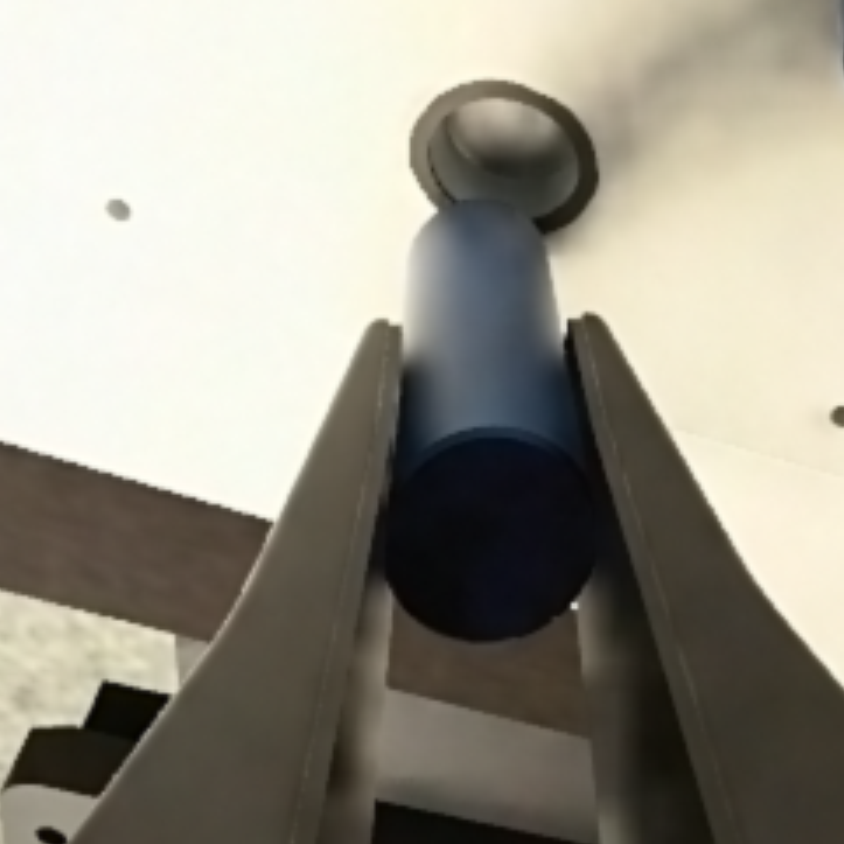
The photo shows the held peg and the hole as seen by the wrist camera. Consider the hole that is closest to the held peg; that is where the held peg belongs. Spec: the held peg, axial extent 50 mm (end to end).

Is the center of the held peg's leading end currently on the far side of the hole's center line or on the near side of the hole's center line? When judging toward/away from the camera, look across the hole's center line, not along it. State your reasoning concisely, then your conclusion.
Leading end at (477, 266), hole at (503, 163)
Gap along the axis ≈ 5.0 mm
Pushed straight in, it lands at (486, 236)
Its miss has a component of 74.6 px to the far side
Scale that way ≈ 6.94 px/mm
Offset = 74.6 / 6.94 = 10.7 mm
Final answer: far side

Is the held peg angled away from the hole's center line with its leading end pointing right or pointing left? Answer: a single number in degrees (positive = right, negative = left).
-7

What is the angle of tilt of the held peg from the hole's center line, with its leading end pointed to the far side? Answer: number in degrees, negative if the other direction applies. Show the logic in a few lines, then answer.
If it were straight, the held peg would be seen about 44° from end-on
It's seen about 21° from end-on
Its tail end leans 44 - 21 = 23° to the near side, so its leading end points to the far side
Final answer: 23

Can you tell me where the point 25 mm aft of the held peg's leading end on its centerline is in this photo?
(482, 372)
